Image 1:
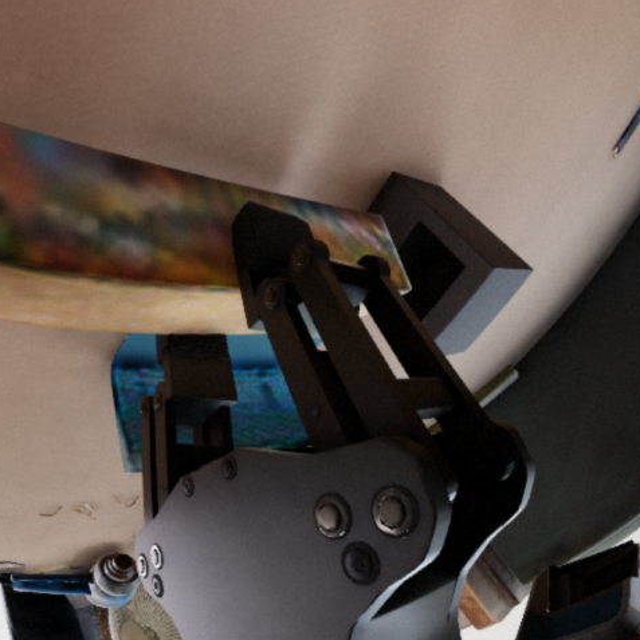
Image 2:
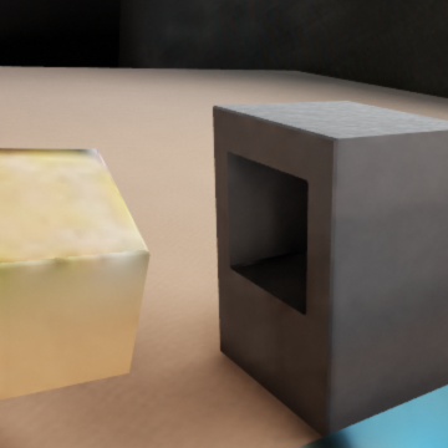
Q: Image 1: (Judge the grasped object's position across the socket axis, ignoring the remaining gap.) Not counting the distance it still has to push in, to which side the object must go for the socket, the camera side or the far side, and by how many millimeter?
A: To the camera side, 1 mm.
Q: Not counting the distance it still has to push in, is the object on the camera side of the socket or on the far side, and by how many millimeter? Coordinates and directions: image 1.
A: On the far side, 1 mm.
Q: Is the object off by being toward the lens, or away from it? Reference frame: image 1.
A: Away from the lens, 1 mm.
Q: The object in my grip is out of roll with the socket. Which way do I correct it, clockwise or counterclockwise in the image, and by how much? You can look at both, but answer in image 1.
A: Counterclockwise, by 21°.
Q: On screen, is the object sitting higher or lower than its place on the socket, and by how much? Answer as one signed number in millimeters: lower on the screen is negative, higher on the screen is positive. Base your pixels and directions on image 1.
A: -1 mm
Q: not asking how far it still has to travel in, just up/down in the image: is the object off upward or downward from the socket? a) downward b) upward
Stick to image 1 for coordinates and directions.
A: a
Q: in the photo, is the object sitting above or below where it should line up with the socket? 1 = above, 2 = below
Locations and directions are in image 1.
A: 2
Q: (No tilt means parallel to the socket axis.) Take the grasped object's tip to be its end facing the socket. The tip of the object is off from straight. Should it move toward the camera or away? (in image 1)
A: toward
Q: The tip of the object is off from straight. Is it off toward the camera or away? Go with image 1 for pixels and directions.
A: away
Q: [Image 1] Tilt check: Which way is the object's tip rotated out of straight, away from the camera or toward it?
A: The tip is rotated 5° away from the camera.
